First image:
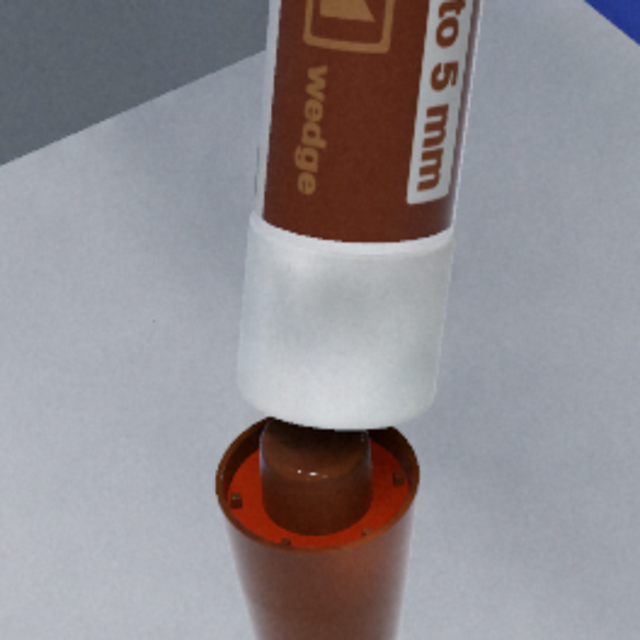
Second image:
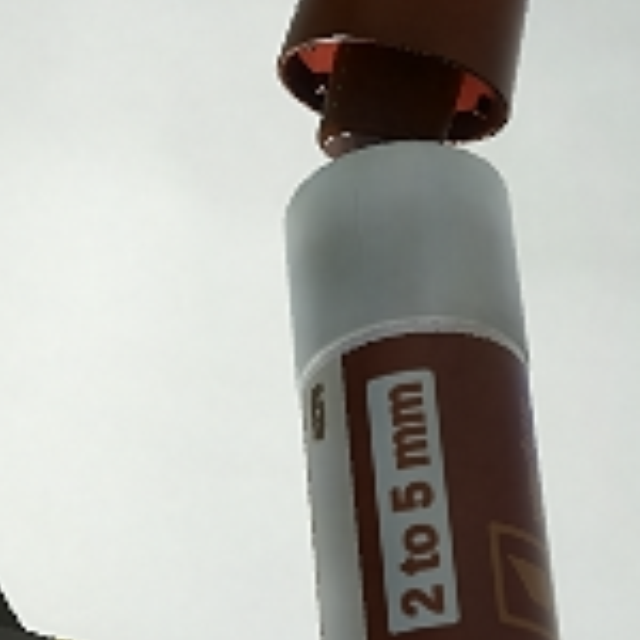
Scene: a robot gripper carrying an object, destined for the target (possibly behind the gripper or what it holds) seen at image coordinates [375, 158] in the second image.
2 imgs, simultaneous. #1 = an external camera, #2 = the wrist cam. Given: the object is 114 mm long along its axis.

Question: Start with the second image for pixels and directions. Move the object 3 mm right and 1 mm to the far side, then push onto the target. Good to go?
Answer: Not yet. That move goes the wrong way. Tilt the object's rear end 17 degrees left and 17 degrees to the far side, pivoting on its leading end. Shift the object 3 mm left and 1 mm to the far side. Then slide it straight on.
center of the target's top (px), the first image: x=313, y=436
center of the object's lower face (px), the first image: x=334, y=392
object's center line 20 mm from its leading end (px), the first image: x=357, y=175
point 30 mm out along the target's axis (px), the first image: x=296, y=177
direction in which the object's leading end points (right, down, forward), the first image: [-0.01, 0.86, 0.51]
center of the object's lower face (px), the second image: x=395, y=210
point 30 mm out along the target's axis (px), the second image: x=283, y=519
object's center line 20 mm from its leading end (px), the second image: x=417, y=429
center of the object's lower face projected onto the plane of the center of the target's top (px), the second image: x=407, y=163
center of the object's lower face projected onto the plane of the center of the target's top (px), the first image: x=335, y=422
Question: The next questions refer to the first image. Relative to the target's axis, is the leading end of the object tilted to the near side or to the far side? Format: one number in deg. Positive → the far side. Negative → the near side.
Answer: -22
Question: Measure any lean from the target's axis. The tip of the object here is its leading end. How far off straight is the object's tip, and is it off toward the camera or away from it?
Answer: 22°, toward the camera
